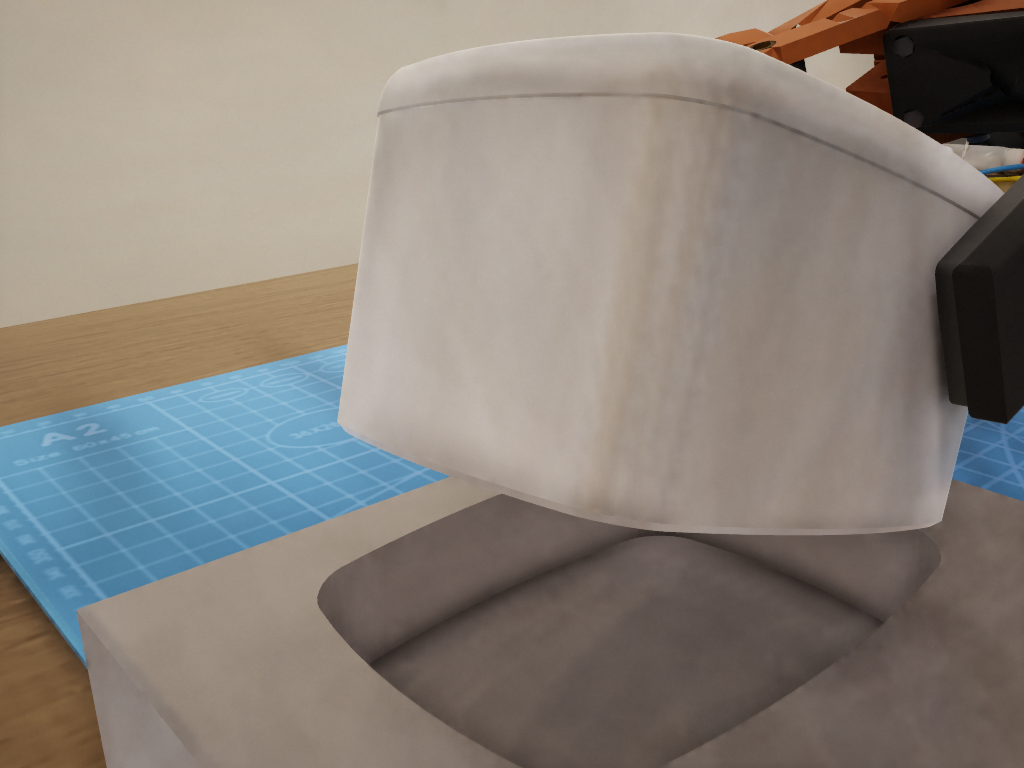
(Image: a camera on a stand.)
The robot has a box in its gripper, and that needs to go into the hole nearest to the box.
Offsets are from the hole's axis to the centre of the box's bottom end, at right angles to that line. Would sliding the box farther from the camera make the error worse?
Yes
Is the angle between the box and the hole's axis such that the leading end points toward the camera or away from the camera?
toward
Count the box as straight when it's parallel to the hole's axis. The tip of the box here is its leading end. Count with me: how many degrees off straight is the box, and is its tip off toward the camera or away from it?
17 degrees, toward the camera.
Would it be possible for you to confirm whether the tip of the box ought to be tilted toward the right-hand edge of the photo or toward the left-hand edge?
It ought to be tilted toward the right-hand edge.
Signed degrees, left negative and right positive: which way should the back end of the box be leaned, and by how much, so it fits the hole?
-9°
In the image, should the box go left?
Yes
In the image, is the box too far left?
No
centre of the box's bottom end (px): (648, 476)
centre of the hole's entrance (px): (636, 566)
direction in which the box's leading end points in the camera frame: [-0.18, 0.98, 0.06]
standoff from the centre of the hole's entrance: 13.5 mm
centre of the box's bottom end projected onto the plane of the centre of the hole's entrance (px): (646, 564)
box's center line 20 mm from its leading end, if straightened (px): (652, 336)
